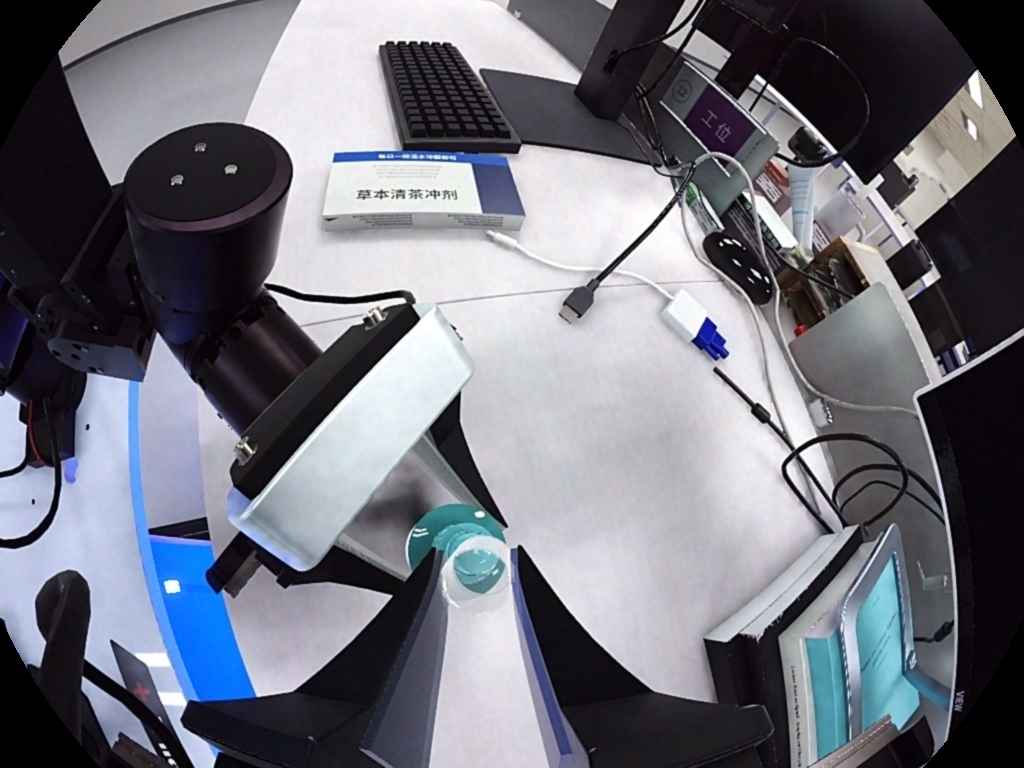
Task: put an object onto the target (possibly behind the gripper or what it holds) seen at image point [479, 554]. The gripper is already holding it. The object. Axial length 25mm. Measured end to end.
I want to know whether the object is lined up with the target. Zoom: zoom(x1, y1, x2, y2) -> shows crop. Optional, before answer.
zoom(420, 480, 550, 610)
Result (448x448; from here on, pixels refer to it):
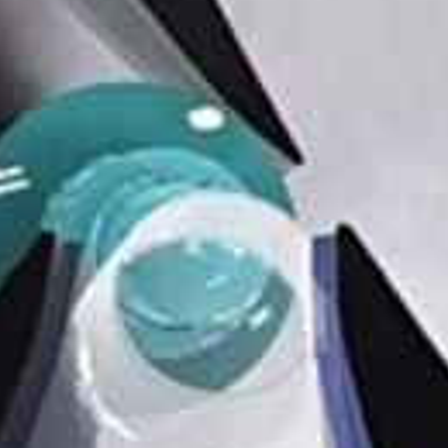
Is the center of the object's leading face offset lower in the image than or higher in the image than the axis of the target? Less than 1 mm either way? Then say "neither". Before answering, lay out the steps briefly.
Leading end at (218, 296), target at (203, 256)
Gap along the axis ≈ 7.4 mm
Pushed straight on, it lands at (203, 292)
Its miss has a component of 35.8 px toward the bottom of the picture
Scale that way ≈ 9.75 px/mm
Offset = 35.8 / 9.75 = 3.7 mm
Answer: lower
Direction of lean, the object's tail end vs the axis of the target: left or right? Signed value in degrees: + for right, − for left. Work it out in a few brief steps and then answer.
Leading end at (218, 296)
20 mm back along its center line: (199, 341)
If it were straight, that would be at (269, 309)
The difference has a component of 67.0 px left
At about 12.33 px/mm, that's 67.0 / 12.33 = 5.4 mm
Its tail end leans asin(5.4 / 20) = 16° that way, so its leading end points right
Answer: -16
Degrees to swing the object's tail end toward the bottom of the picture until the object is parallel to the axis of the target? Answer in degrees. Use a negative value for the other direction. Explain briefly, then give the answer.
Leading end at (218, 296)
20 mm back along its center line: (199, 341)
If it were straight, that would be at (269, 309)
The difference has a component of 32.7 px toward the bottom of the picture
At about 12.08 px/mm, that's 32.7 / 12.08 = 2.7 mm
Its tail end leans asin(2.7 / 20) = 8° that way, so its leading end points toward the top of the picture
Answer: -8
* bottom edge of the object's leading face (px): (219, 398)
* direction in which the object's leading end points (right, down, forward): [0.01, 0.28, 0.96]
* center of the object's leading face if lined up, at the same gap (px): (218, 258)
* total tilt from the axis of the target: 18°
